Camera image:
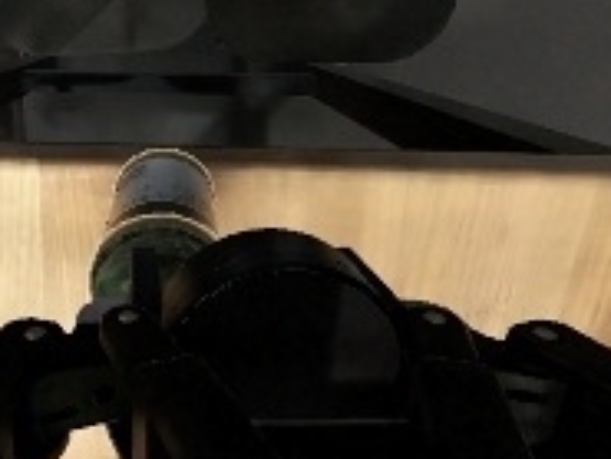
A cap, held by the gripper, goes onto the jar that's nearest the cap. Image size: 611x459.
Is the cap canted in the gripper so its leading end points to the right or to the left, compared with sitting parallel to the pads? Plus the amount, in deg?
Right, 0.4°
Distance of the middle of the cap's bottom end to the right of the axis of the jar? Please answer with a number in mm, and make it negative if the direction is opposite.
26
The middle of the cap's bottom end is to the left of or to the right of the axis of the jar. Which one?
Right
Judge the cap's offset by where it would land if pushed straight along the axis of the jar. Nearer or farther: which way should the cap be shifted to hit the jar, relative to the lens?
Farther
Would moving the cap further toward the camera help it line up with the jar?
No
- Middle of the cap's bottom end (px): (262, 327)
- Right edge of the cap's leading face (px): (370, 314)
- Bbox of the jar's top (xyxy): [89, 254, 230, 378]
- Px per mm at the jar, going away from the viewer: 3.0
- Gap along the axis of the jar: 29 mm
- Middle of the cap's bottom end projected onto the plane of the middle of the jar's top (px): (246, 274)
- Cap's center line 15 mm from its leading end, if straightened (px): (272, 364)
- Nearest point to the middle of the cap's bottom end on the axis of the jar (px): (157, 377)
